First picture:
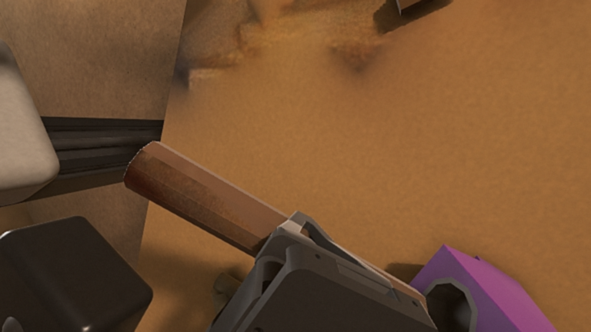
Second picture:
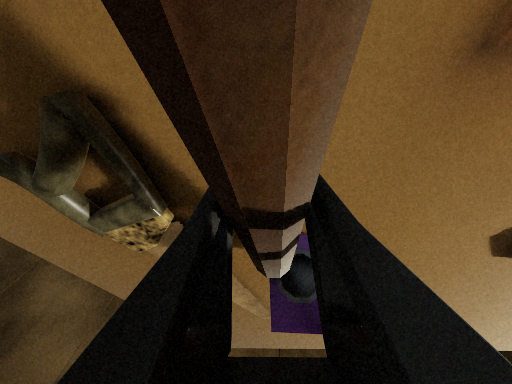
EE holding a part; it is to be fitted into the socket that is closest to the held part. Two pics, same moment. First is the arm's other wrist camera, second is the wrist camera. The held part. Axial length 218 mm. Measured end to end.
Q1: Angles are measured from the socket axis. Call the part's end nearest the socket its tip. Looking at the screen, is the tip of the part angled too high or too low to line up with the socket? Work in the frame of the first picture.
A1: Too low
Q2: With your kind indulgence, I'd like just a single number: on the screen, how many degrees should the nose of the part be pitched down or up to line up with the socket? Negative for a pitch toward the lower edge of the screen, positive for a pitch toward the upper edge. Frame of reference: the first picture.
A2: +7°
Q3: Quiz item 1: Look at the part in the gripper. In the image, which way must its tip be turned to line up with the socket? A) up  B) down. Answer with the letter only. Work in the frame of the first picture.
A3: A
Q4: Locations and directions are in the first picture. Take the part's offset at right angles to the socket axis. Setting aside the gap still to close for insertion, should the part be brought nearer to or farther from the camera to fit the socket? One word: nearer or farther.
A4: nearer
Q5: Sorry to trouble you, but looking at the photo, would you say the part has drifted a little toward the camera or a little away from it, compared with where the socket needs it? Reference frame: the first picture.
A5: away
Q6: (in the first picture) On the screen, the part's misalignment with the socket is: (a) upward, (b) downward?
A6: (b) downward
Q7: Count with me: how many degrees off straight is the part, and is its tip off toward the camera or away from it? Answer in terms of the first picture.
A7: 4 degrees, toward the camera.
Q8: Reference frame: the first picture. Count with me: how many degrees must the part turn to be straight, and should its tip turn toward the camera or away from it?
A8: 4 degrees, away from the camera.
